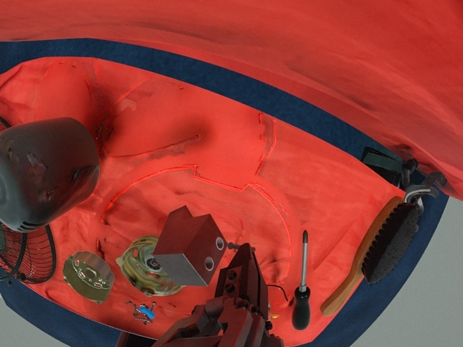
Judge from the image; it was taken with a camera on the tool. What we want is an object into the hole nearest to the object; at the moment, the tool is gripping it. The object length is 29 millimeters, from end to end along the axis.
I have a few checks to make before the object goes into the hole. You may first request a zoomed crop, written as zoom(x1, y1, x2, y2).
zoom(160, 200, 260, 300)
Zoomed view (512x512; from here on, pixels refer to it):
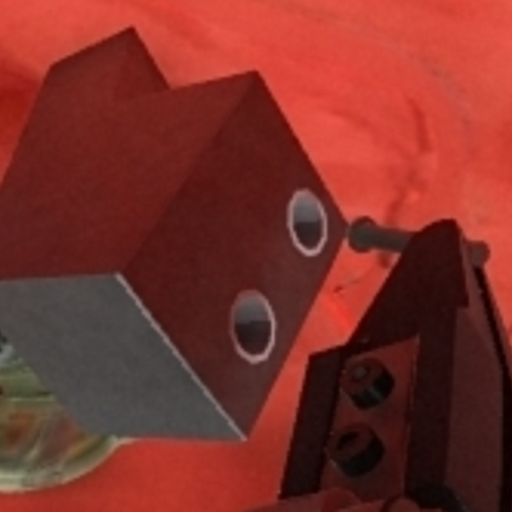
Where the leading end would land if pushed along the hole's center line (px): (310, 239)
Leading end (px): (355, 233)

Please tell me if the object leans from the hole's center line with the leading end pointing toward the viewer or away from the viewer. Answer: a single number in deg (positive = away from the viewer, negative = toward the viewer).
21

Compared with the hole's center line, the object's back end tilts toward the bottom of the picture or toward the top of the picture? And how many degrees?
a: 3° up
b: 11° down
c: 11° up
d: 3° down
b

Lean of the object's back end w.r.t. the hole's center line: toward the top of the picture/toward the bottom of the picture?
Down
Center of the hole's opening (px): (307, 222)
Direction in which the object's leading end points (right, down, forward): [-0.64, 0.15, 0.75]
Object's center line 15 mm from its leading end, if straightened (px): (435, 221)
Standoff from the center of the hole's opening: 9.1 mm
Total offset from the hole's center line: 2.9 mm
